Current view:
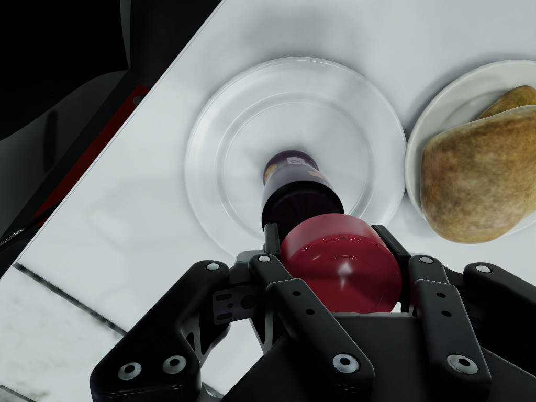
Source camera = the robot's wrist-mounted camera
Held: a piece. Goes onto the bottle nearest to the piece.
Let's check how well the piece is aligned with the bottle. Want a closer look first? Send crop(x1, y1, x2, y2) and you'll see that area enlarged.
crop(220, 160, 430, 370)
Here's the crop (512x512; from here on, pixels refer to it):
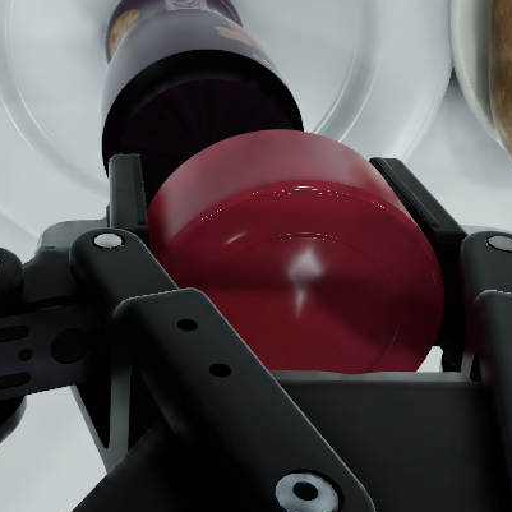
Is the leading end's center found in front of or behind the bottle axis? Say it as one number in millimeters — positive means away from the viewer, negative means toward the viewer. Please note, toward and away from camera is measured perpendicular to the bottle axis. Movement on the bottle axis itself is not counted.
4.2
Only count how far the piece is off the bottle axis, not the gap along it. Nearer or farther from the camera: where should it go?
nearer
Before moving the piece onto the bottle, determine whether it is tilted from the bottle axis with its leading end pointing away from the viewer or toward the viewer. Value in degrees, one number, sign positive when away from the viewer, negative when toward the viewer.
-1.2
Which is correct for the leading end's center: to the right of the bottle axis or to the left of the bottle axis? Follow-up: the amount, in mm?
right, 6.7 mm
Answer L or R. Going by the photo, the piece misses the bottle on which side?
R
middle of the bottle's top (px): (208, 166)
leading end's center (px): (269, 249)
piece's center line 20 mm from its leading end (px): (291, 313)
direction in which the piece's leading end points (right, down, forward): [0.00, -0.36, 0.93]
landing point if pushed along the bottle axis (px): (241, 173)
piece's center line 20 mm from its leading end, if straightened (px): (292, 311)
